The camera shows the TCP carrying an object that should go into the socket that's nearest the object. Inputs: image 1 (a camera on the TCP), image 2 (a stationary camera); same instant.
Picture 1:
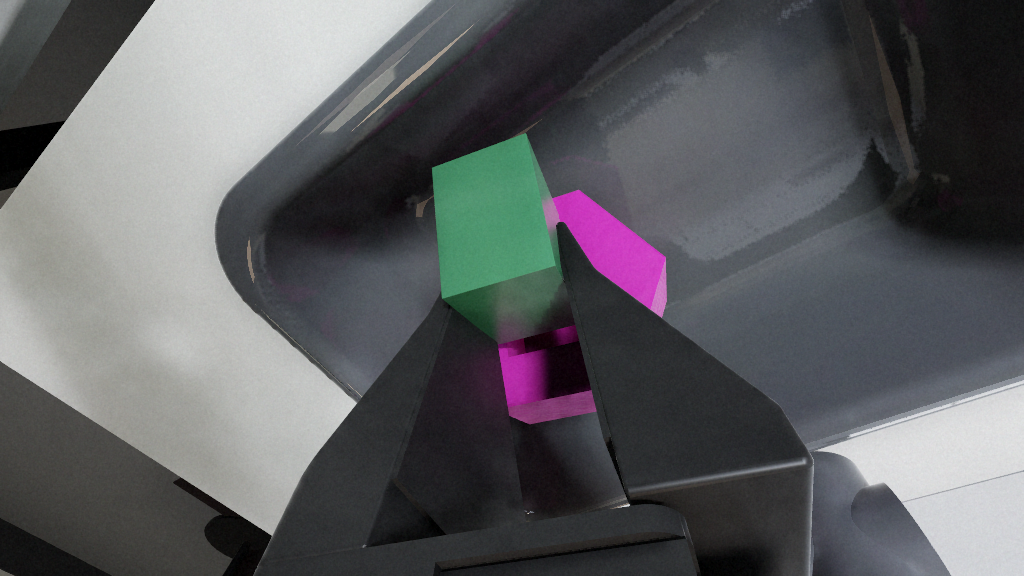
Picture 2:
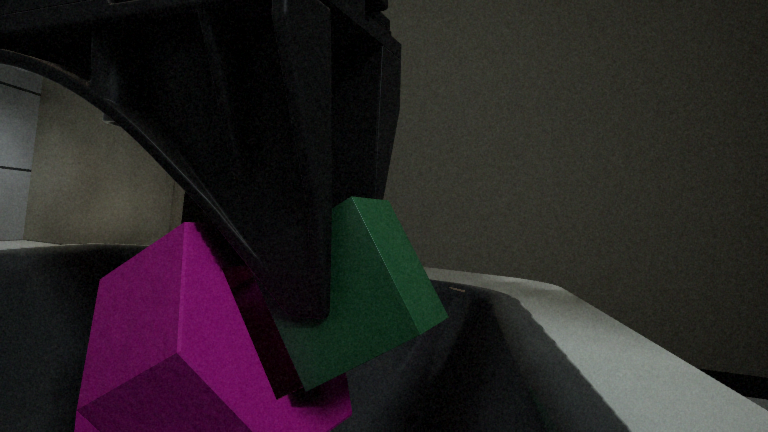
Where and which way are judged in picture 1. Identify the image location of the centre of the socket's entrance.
(539, 290)
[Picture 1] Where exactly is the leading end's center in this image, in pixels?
(529, 275)
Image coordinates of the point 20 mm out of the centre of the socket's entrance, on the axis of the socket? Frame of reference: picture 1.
(520, 261)
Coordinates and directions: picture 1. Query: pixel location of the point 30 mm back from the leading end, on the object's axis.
(495, 224)
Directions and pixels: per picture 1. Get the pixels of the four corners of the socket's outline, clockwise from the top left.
(494, 250), (568, 228), (594, 337), (508, 357)
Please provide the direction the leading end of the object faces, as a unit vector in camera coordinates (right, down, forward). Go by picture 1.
[0.32, 0.40, 0.86]
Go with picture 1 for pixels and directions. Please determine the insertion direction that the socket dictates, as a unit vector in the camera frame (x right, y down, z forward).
[0.32, 0.40, 0.86]
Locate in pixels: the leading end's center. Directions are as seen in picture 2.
(300, 317)
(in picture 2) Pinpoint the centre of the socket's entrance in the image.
(275, 324)
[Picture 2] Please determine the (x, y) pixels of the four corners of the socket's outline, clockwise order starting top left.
(221, 267), (275, 262), (324, 375), (276, 400)
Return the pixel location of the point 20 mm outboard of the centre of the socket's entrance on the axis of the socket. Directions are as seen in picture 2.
(329, 295)
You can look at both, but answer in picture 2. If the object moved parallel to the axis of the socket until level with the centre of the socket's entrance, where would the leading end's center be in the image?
(279, 328)
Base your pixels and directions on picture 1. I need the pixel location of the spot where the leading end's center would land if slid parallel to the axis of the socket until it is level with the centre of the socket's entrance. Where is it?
(536, 286)
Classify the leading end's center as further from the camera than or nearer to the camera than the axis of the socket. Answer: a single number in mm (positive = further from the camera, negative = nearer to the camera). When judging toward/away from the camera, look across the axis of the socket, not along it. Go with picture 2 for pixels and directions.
1
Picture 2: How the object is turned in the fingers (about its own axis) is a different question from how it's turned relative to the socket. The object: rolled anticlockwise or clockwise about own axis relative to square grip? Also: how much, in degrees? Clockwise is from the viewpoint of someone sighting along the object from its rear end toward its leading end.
0 deg
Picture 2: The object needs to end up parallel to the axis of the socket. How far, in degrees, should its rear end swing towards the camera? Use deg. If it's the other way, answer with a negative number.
0
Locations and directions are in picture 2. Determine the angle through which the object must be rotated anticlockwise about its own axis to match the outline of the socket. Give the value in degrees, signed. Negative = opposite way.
-1
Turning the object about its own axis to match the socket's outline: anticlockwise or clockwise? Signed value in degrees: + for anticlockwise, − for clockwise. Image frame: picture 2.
-1
